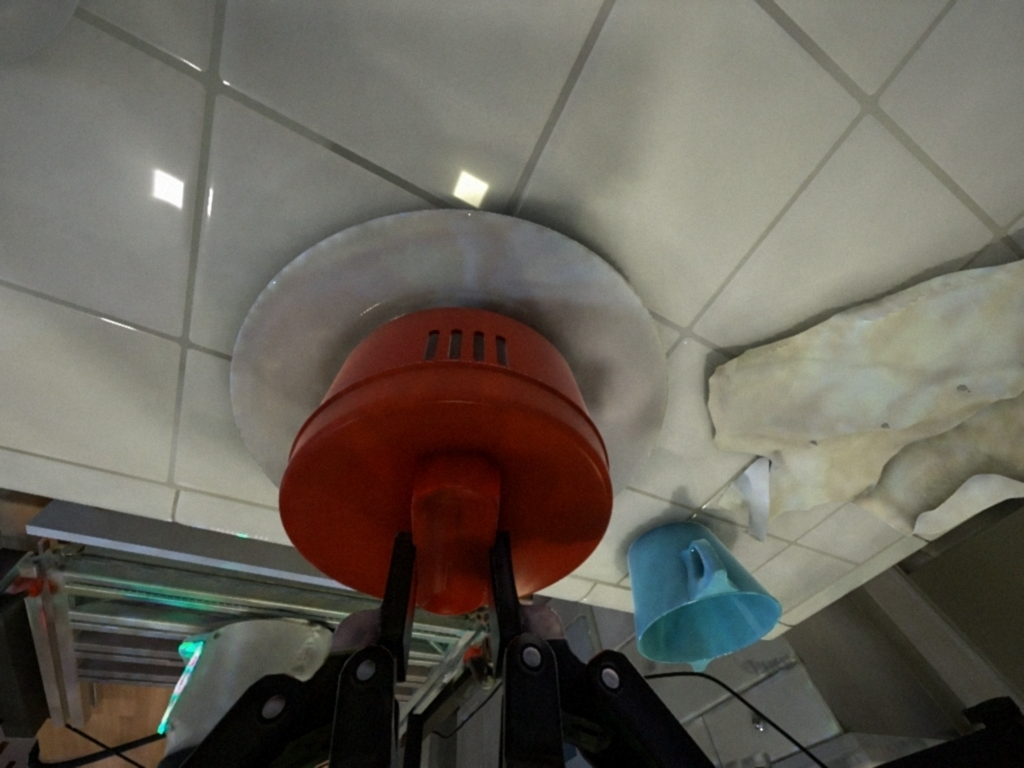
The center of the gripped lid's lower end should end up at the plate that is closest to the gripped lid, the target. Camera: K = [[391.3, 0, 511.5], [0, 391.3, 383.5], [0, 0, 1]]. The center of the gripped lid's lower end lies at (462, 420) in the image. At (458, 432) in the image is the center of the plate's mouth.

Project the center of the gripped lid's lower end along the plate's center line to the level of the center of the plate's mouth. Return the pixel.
(462, 417)
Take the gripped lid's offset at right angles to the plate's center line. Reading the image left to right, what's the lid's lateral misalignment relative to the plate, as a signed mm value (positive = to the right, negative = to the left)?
+1.6 mm
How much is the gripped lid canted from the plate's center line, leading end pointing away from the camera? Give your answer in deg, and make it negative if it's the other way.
-1
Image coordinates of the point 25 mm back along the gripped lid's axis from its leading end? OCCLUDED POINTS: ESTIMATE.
(460, 456)
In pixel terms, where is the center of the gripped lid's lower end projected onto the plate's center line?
(458, 435)
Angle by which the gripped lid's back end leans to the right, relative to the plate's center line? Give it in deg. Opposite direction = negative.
-1
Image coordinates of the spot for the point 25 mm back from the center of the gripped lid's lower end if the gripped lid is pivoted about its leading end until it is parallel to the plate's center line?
(461, 455)
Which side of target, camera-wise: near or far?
Near.
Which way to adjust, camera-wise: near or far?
Far.
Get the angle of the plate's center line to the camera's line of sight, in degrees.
40 deg
